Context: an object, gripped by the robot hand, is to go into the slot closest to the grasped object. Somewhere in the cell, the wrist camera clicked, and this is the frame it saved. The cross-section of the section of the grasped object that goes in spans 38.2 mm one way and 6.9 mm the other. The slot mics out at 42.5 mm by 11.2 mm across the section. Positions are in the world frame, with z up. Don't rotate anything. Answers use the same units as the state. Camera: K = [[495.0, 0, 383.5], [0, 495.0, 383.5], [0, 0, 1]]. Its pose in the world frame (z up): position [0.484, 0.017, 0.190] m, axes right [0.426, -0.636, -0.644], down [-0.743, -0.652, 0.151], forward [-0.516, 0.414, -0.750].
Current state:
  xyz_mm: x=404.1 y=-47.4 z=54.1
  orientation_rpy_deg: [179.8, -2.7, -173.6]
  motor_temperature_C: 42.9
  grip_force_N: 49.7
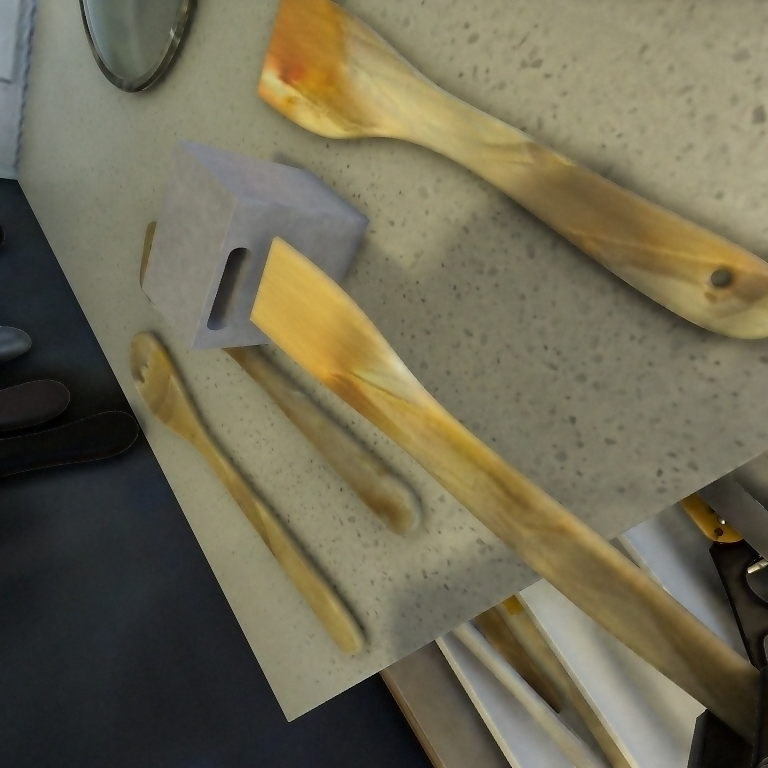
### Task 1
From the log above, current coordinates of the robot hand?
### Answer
x=404.1 y=-47.4 z=54.1

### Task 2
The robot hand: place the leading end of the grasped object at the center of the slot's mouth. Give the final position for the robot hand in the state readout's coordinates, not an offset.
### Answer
x=388.7 y=-33.1 z=57.4
